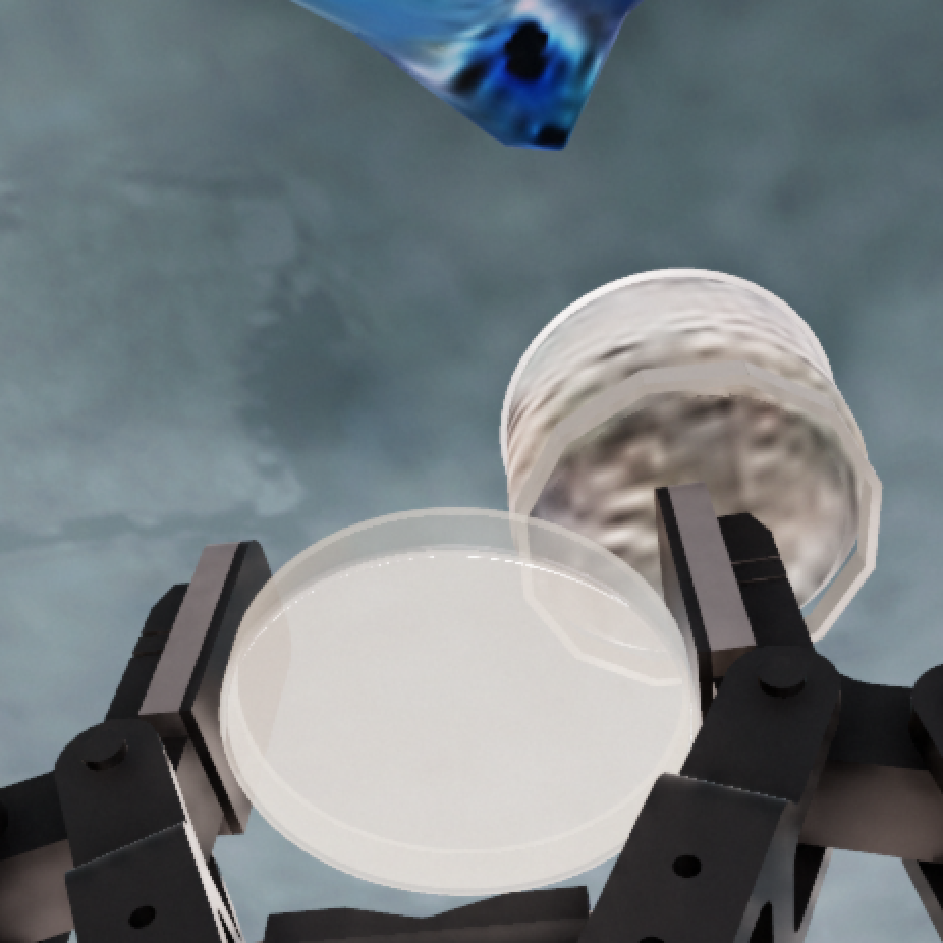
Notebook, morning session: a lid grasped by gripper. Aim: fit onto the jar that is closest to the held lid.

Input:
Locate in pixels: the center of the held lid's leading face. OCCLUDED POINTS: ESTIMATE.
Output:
(460, 700)

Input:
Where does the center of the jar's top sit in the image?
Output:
(697, 543)

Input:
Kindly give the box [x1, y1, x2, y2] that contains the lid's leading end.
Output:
[229, 508, 691, 853]

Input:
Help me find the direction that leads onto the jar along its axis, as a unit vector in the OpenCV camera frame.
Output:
[0.00, -0.57, 0.82]

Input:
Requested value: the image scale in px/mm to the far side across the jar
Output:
5.9

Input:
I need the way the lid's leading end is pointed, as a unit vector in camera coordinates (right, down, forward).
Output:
[0.02, -0.61, 0.79]

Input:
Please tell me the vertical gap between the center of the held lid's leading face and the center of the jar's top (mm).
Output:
27 mm

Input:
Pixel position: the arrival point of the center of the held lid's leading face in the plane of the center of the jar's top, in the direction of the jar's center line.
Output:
(463, 585)

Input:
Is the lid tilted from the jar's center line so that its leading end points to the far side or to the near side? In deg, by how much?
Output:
Near side, 3 deg

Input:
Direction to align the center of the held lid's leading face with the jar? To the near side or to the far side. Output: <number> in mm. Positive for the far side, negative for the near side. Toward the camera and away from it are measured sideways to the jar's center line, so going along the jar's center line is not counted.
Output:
-2

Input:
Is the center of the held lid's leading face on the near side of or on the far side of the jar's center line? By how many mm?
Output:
Far side, 2 mm

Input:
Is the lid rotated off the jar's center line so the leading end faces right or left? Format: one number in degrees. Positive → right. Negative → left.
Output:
1
